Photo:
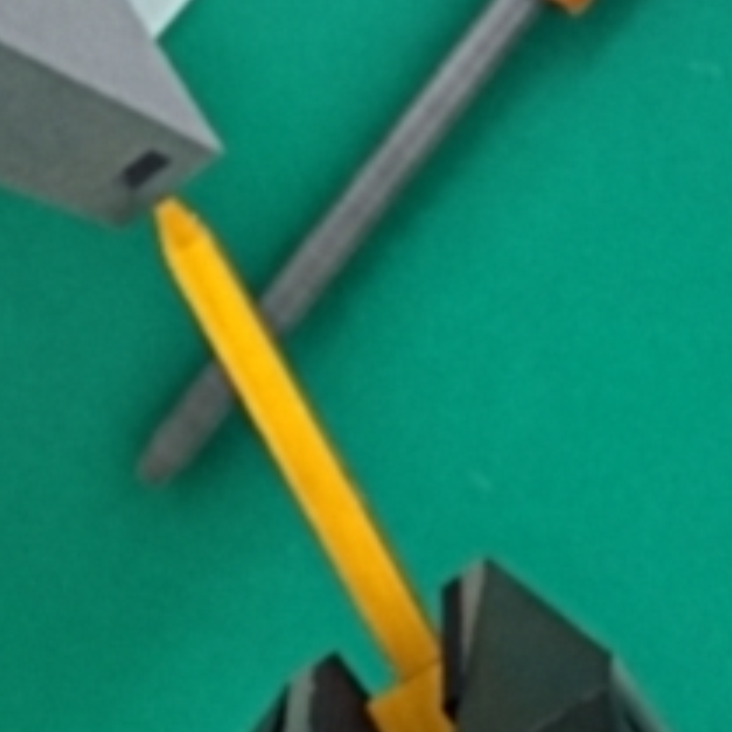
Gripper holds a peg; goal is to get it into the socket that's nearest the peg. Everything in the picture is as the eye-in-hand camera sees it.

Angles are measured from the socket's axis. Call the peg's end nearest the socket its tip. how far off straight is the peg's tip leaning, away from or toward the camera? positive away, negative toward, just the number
-6°
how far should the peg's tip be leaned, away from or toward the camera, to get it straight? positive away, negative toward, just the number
+6°
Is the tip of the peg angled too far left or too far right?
Too far right
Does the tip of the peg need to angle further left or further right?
Further left
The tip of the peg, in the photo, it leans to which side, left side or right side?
right
